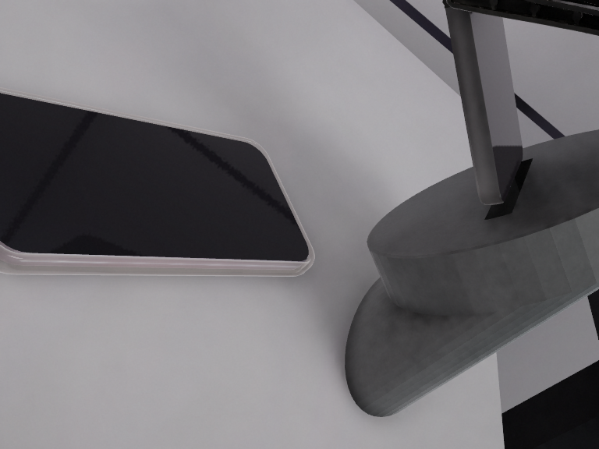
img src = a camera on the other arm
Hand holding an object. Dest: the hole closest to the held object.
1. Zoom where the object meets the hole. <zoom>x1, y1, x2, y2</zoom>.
<zoom>279, 10, 599, 330</zoom>
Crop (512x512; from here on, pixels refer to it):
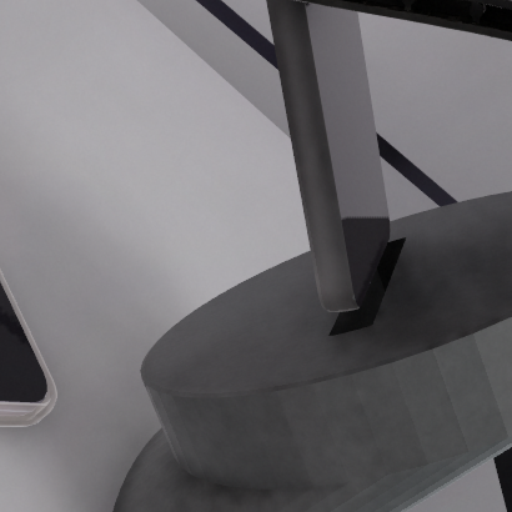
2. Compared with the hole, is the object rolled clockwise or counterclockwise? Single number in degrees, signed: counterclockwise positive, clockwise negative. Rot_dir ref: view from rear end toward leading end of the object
0
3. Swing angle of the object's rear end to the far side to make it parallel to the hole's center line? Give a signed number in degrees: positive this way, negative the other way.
2
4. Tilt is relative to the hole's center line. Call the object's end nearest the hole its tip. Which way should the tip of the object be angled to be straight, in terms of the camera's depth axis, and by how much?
Toward the camera, 2°
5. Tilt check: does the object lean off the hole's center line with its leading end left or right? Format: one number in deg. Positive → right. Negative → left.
-10
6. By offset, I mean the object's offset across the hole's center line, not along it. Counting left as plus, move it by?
-1.9 mm
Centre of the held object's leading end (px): [360, 273]
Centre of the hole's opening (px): [371, 282]
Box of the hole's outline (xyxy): [327, 236, 406, 337]
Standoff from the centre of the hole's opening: 3.0 mm
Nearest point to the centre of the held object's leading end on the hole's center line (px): [367, 271]
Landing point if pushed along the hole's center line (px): [364, 284]
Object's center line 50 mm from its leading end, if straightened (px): [297, 101]
